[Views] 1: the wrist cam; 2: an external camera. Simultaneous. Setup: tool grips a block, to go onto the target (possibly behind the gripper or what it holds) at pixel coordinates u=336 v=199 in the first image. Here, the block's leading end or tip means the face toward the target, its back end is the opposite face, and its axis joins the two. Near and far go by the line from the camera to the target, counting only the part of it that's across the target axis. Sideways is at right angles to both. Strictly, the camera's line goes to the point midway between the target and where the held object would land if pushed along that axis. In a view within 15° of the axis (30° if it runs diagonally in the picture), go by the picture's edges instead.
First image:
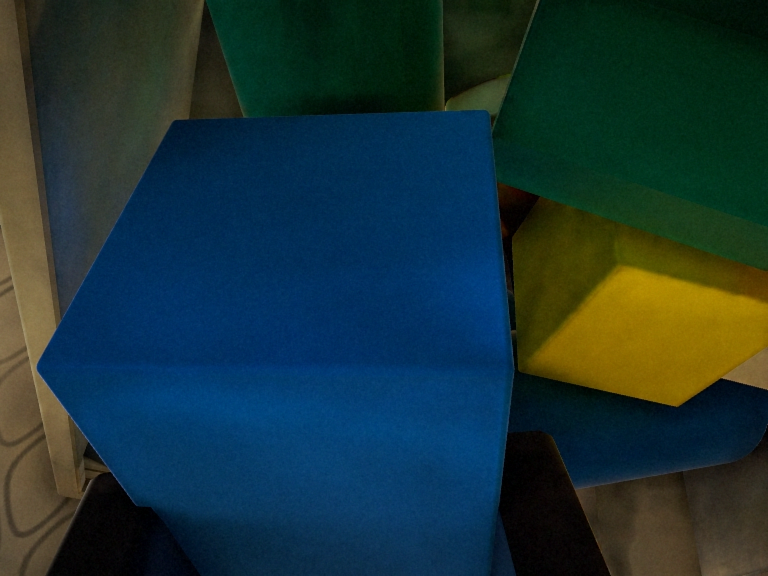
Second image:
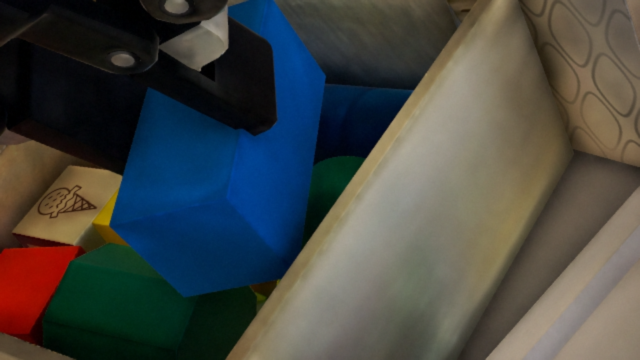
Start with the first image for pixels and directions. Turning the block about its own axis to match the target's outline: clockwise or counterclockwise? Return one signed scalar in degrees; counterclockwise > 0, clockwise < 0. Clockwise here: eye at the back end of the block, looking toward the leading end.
1
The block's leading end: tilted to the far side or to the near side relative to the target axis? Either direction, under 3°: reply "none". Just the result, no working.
Far side
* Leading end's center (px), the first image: x=359, y=327
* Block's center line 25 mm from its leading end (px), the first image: x=335, y=526
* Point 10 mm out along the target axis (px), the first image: x=327, y=254
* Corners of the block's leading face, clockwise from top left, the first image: x=171, y=117, x=490, y=106, x=473, y=455, x=286, y=452
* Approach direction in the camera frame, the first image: [0.08, -0.80, 0.60]
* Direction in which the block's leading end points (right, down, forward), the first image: [0.06, -0.71, 0.70]
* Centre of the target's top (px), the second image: x=314, y=240
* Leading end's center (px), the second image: x=258, y=181
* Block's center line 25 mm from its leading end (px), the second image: x=202, y=114
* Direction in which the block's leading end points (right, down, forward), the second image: [0.45, 0.59, 0.67]
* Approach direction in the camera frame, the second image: [0.41, 0.69, 0.60]
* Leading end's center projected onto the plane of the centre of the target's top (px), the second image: x=296, y=239
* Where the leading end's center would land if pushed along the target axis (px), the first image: x=375, y=206
